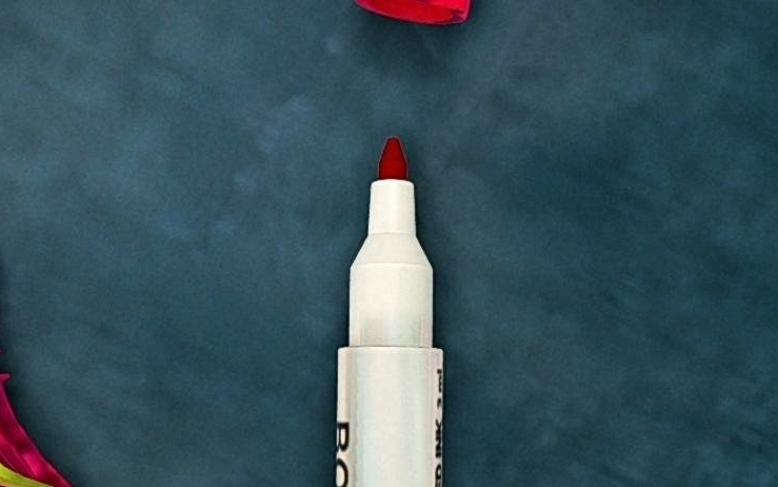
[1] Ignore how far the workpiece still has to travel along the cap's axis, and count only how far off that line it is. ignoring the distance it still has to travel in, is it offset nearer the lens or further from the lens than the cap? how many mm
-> further from the lens, 3.7 mm
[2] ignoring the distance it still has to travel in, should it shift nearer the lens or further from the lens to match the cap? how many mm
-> nearer the lens, 3.7 mm
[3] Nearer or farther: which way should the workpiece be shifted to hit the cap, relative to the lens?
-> Nearer
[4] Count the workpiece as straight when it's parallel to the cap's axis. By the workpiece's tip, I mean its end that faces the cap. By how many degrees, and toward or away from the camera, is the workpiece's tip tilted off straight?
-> 10 degrees, away from the camera.
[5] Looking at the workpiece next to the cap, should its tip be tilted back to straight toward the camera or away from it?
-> Its tip should be tilted back toward the camera.
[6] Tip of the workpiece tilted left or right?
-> Left
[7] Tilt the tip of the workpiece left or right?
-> Right
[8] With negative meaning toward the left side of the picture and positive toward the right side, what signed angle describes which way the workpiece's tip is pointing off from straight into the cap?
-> -8°
